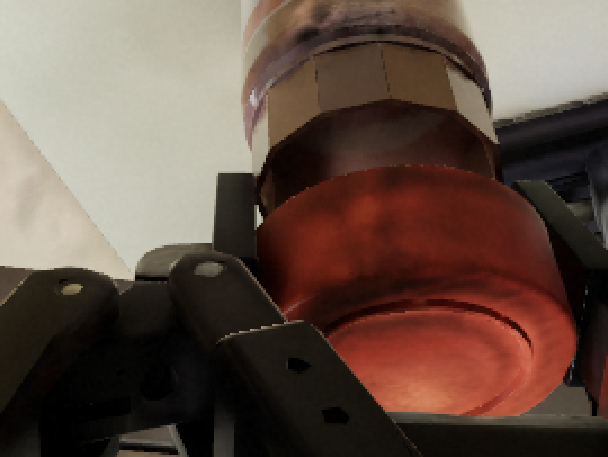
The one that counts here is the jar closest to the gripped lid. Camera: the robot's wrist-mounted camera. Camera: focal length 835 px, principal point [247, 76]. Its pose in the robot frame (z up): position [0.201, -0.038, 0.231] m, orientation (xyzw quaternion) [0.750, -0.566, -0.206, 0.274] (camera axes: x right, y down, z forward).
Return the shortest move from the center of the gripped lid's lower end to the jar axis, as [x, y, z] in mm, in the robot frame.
[2.0, 1.4, 0.0]
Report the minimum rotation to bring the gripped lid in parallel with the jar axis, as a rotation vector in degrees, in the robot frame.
[-1, 0, 0]
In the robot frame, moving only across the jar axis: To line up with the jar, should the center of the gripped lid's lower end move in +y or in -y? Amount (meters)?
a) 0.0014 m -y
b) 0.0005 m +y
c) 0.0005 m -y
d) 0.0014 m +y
d
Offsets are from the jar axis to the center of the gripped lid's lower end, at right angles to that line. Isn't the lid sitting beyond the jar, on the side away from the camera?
Yes
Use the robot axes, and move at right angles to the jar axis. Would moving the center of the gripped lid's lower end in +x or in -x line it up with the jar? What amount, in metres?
0.0020 m +x
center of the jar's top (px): [378, 192]
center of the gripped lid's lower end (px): [392, 270]
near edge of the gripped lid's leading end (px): [376, 165]
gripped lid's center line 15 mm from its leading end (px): [405, 343]
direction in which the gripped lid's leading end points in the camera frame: [-0.01, -0.64, 0.77]
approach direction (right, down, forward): [0.00, -0.64, 0.77]
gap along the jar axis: 0.0166 m
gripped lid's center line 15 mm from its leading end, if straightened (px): [404, 343]
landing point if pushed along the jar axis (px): [381, 200]
